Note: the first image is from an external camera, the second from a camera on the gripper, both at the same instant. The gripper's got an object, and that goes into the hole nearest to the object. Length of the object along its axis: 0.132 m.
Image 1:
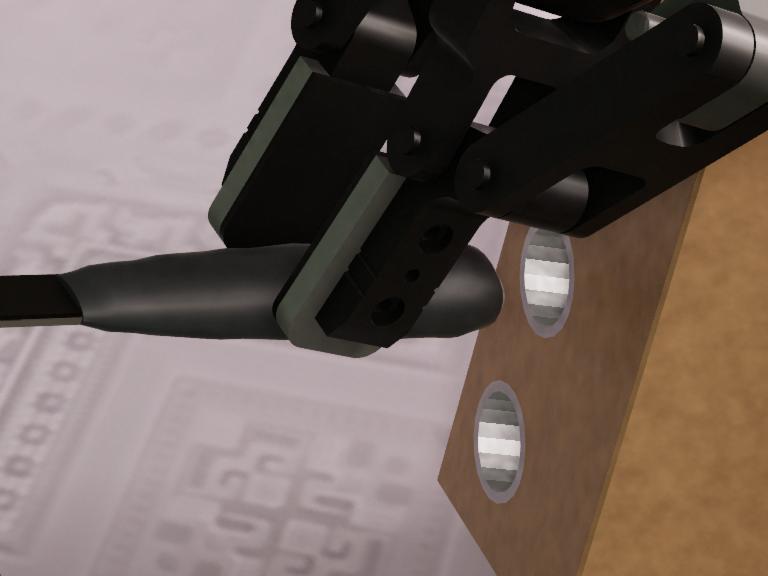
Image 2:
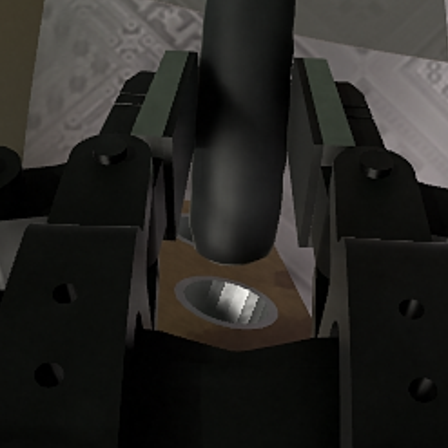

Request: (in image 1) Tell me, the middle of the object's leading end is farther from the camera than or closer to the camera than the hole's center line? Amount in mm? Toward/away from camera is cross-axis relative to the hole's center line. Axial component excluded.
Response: 0.9 mm closer
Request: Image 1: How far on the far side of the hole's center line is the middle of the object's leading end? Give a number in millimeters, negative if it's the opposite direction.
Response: -0.9
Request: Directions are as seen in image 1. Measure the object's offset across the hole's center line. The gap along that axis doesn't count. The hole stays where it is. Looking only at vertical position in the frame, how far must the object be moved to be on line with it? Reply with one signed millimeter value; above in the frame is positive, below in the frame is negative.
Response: +3.2 mm
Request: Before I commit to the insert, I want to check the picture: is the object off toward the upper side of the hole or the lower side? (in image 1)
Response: It's off toward the lower side in the picture.
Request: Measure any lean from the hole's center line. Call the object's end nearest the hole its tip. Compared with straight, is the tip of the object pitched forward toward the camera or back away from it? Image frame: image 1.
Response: The tip is pitched back away from the camera.
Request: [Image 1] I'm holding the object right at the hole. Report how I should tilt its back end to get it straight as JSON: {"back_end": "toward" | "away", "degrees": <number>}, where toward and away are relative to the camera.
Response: {"back_end": "away", "degrees": 11}
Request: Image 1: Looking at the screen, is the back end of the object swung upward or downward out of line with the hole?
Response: downward
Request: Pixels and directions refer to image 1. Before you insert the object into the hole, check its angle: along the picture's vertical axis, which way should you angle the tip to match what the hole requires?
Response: Down
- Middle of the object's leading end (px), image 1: (489, 286)
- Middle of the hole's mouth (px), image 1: (546, 275)
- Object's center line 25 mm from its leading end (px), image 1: (373, 288)
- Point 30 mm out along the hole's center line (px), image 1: (397, 257)
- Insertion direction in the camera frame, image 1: [0.93, 0.11, 0.35]
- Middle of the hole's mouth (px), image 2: (227, 301)
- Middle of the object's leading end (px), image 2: (231, 259)
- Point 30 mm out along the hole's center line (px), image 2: (264, 203)
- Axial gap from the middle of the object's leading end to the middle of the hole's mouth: 11.6 mm
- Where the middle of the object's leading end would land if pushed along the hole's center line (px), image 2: (218, 294)
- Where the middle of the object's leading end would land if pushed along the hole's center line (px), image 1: (546, 293)
